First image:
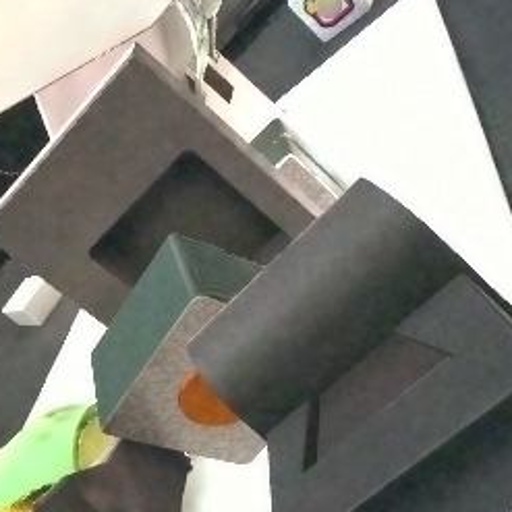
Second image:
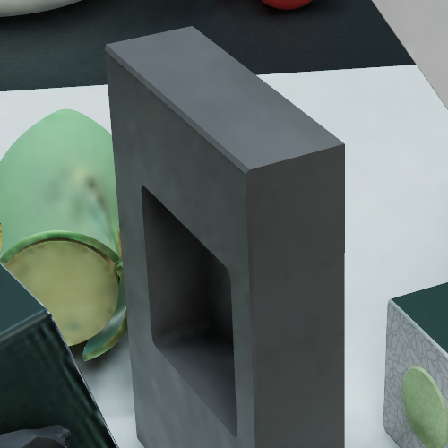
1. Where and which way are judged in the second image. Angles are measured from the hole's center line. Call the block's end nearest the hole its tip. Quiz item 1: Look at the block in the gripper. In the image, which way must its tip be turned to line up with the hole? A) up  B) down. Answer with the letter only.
B
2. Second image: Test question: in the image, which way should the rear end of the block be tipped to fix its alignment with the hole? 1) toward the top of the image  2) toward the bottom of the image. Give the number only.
1
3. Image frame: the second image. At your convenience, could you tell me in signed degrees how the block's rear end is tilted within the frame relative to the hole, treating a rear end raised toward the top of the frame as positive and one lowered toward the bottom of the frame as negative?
-12.8°
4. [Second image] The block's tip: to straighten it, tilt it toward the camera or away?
Away, by 8.3°.
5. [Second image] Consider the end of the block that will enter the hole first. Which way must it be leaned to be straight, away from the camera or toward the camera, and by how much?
Away from the camera, 8.3°
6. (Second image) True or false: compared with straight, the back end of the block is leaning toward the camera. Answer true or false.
false
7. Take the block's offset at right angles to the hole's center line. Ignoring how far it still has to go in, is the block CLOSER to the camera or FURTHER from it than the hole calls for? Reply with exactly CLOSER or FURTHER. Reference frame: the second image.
FURTHER
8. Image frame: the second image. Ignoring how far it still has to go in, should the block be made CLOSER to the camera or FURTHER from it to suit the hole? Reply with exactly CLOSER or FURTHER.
CLOSER
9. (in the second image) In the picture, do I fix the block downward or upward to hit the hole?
Fix it upward in the picture.
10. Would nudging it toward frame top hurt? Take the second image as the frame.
No
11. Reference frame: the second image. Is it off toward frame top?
No
